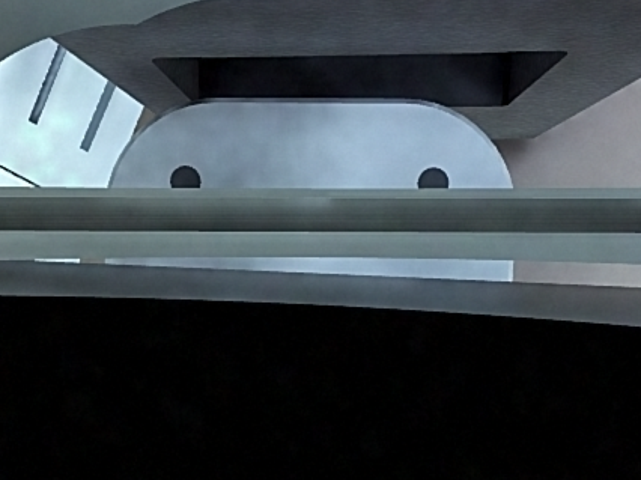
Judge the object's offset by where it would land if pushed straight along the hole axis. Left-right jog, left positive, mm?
-8.7 mm

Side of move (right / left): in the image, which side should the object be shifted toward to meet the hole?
Right

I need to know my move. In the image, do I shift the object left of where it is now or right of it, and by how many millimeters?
Right of it, 8.7 mm

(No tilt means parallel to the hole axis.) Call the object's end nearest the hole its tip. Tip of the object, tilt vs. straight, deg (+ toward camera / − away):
-5°

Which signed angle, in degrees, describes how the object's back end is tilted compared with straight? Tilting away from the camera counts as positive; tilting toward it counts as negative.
-5°

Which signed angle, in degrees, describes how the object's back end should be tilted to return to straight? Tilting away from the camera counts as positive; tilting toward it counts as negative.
+5°
